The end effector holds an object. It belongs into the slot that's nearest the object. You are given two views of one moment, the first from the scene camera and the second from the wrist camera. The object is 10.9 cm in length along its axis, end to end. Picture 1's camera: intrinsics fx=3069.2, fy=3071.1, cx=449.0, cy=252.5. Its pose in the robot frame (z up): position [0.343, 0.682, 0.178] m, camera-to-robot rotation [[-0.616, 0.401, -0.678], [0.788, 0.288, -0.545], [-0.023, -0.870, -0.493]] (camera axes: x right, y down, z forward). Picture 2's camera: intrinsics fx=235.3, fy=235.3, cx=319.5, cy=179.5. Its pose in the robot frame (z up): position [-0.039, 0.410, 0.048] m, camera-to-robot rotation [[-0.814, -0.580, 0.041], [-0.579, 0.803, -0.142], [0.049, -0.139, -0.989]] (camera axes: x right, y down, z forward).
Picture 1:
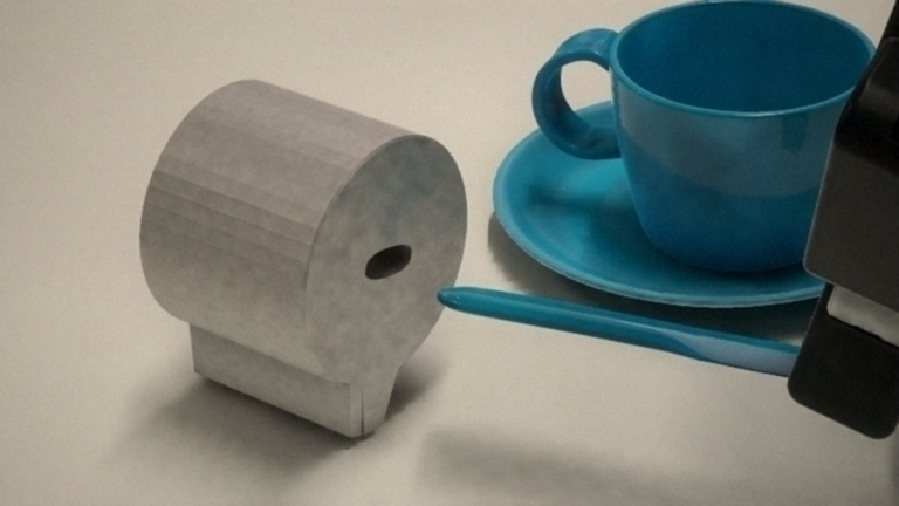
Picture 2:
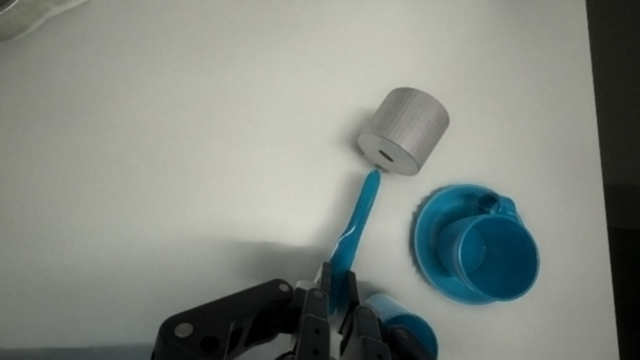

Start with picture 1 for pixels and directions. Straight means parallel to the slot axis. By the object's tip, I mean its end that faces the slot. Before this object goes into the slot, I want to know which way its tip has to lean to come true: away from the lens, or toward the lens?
Away from the lens
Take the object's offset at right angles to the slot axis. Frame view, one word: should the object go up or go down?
up
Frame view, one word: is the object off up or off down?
down
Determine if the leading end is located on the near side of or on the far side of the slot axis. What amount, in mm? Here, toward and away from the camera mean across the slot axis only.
far side, 3 mm
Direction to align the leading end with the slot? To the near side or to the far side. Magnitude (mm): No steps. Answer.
near side, 3 mm
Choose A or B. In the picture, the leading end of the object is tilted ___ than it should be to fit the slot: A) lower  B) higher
A
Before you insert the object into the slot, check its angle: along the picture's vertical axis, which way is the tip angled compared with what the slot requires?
Down
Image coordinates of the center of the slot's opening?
x=388, y=262
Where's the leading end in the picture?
x=440, y=294
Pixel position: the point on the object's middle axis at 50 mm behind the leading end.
x=677, y=338
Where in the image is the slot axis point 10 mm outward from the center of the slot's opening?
x=428, y=276
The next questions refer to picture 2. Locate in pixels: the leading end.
x=376, y=170
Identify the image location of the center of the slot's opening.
x=386, y=156
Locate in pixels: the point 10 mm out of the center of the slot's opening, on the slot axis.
x=378, y=166
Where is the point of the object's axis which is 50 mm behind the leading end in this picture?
x=353, y=232
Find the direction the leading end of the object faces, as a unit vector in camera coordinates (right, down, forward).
[0.38, -0.91, 0.18]
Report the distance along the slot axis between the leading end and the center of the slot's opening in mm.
12 mm
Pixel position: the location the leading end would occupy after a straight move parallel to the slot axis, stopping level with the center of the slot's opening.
x=385, y=157
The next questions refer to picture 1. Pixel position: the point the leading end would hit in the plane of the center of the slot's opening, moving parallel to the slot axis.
x=392, y=276
